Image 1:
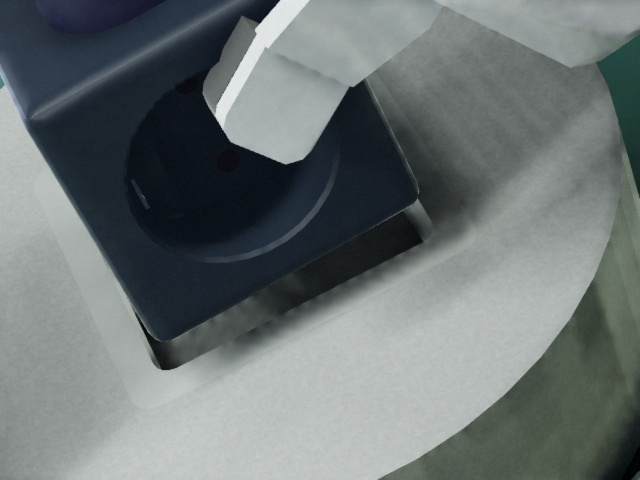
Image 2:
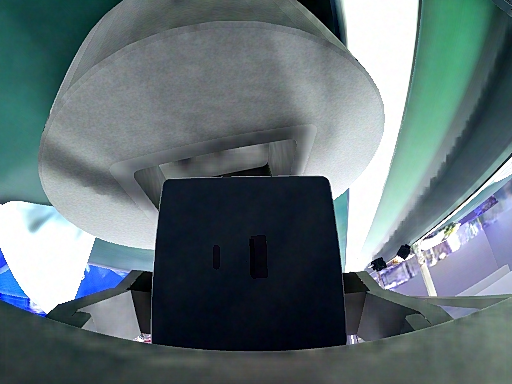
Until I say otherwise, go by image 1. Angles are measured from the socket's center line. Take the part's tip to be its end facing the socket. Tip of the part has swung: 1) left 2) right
2

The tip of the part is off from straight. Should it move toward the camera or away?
away

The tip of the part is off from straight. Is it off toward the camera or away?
toward

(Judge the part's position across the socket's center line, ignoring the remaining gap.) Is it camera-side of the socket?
Yes.

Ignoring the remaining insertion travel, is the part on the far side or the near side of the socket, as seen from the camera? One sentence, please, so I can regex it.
It is on the near side.

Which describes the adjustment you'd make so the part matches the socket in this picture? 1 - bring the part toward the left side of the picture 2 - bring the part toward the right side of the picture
1
